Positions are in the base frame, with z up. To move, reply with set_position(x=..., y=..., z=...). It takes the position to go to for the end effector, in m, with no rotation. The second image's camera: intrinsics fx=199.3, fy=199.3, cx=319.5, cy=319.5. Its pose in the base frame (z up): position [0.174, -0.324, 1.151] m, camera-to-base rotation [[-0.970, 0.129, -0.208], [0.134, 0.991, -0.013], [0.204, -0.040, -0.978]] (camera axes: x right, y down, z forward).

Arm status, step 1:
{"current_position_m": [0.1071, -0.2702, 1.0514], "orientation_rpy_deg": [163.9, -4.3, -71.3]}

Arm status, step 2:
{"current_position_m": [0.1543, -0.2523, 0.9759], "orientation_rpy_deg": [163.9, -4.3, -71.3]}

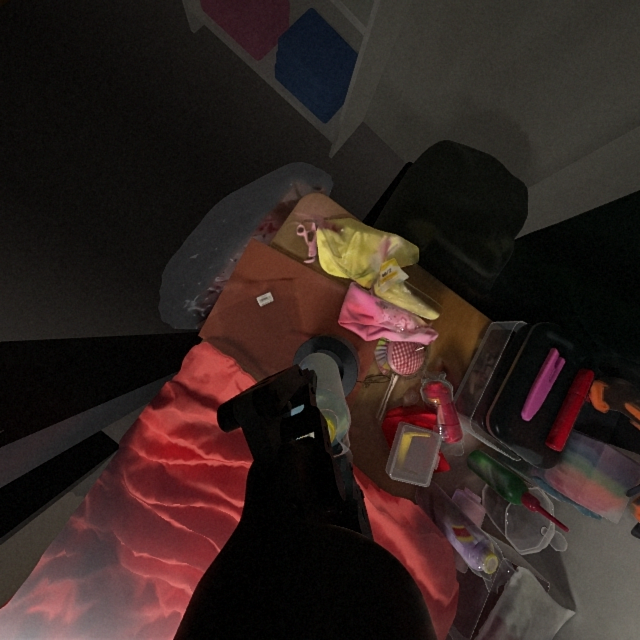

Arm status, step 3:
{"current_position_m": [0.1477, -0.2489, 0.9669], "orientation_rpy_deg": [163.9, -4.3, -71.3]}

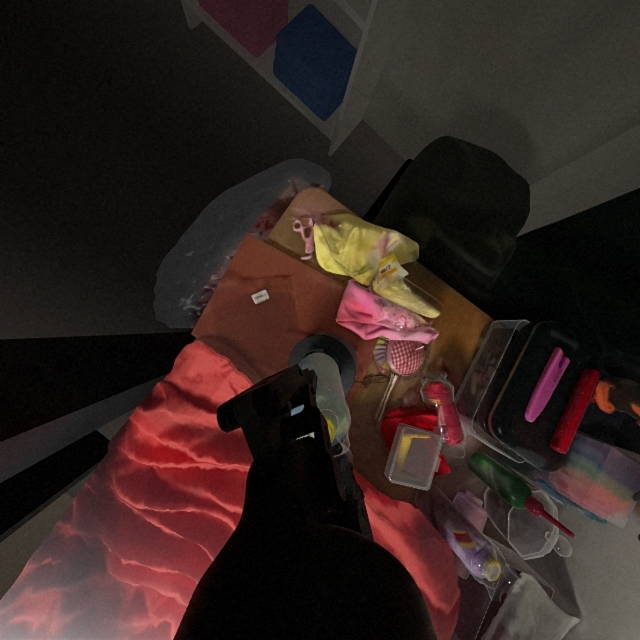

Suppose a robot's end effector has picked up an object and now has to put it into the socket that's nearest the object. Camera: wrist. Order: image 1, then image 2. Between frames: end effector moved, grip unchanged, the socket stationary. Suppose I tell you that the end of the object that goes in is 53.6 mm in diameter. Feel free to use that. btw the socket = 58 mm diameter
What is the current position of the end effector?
[0.1477, -0.2489, 0.9669]
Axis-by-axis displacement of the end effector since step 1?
[0.0406, 0.0213, -0.0845]
